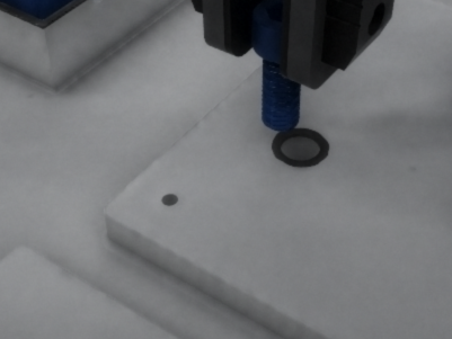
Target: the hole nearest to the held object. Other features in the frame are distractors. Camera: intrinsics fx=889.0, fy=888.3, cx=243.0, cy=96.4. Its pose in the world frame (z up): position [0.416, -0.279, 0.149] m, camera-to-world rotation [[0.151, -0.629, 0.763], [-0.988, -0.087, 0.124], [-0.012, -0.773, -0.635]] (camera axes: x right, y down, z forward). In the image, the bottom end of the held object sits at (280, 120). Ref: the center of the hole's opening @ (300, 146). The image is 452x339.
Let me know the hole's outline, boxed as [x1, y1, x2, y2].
[280, 133, 320, 160]
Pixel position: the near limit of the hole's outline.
(300, 160)
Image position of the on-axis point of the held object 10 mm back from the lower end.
(281, 84)
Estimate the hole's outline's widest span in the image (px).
40
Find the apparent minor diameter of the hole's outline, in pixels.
27
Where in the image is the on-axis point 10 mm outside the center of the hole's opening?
(301, 112)
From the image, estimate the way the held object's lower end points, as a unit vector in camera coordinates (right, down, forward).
[0.01, 0.76, 0.65]
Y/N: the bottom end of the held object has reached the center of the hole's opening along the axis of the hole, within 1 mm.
No
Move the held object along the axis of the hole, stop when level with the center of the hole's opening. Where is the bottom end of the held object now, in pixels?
(280, 145)
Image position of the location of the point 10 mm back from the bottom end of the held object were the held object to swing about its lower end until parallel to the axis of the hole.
(281, 84)
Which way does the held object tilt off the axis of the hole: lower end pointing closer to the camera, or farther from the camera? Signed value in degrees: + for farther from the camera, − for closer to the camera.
1
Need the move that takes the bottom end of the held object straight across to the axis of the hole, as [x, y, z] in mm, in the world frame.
[0.2, -4.5, 0.0]
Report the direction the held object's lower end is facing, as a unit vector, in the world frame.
[0.01, 0.00, -1.00]
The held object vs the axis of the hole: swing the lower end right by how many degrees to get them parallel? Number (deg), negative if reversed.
0
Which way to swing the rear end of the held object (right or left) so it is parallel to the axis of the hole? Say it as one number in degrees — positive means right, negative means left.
0
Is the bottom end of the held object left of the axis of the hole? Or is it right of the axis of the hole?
Left
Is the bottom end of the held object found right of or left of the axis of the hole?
Left
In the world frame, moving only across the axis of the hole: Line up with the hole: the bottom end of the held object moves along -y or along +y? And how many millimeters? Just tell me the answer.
4.5 mm -y
